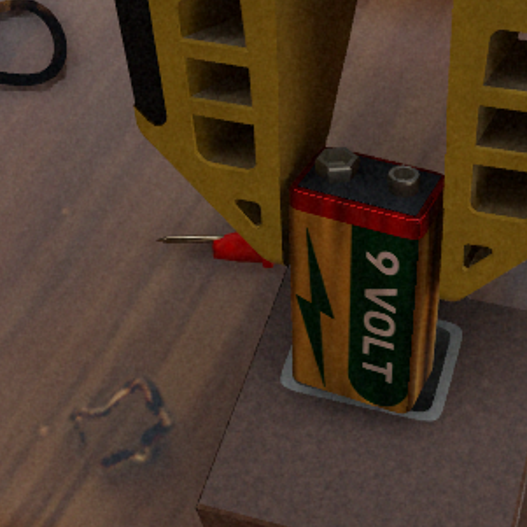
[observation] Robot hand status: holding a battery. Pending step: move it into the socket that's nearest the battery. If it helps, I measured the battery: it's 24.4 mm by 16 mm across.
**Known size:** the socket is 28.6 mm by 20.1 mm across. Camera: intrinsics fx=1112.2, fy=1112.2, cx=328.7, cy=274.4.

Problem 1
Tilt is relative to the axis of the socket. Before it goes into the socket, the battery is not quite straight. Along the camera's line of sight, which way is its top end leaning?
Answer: Away from the camera
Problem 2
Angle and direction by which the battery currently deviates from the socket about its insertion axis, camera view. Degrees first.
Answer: 6° clockwise
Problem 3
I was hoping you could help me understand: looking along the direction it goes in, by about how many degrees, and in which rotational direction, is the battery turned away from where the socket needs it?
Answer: 6° clockwise
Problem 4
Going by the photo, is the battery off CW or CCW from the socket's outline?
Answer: It's off 6° CW.
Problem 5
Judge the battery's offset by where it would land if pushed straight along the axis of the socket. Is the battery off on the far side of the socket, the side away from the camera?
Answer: No
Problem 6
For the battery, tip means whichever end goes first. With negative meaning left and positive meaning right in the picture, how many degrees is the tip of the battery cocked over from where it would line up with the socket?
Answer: -5°
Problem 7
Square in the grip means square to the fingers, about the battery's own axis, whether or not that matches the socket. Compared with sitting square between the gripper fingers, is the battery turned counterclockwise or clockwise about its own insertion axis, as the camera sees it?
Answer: Clockwise
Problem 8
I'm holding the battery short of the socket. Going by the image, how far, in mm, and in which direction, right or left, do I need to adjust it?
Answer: 2.1 mm, right
